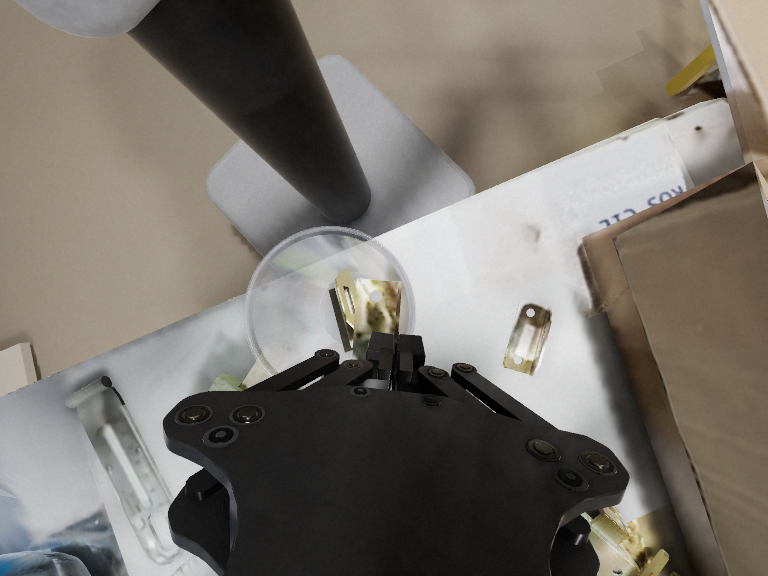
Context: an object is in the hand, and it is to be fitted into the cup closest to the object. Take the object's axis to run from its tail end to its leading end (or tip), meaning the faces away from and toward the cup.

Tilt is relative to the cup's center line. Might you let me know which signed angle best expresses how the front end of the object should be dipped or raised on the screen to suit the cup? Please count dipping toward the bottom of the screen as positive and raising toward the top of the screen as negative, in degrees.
+13°
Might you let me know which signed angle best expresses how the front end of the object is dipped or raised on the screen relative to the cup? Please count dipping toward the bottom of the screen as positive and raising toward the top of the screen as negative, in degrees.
-13°
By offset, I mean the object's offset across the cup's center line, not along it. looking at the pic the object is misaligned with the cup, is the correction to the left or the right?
to the left
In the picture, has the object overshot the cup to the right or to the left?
It has overshot to the right.
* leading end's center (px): [375, 331]
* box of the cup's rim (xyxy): [249, 232, 409, 395]
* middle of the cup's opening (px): [327, 313]
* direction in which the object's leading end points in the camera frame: [0.03, -0.18, 0.98]
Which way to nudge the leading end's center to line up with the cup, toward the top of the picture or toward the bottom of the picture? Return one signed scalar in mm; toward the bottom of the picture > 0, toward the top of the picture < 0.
-6.8
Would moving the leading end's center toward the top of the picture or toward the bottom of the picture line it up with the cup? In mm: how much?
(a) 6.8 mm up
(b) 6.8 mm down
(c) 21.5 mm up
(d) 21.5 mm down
a
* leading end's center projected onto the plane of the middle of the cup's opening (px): [377, 330]
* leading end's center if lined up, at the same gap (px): [323, 313]
